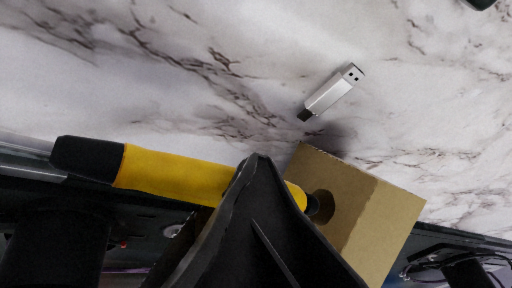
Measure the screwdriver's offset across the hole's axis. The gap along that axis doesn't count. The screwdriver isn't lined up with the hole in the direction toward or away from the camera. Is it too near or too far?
Too near
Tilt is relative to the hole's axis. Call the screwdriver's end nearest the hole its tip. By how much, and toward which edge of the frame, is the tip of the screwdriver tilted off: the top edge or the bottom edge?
2° toward the top edge
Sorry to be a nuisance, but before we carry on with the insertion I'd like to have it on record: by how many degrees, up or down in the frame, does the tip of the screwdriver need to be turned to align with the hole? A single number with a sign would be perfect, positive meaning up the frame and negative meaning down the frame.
-2°
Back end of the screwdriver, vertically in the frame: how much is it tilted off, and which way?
2°, down
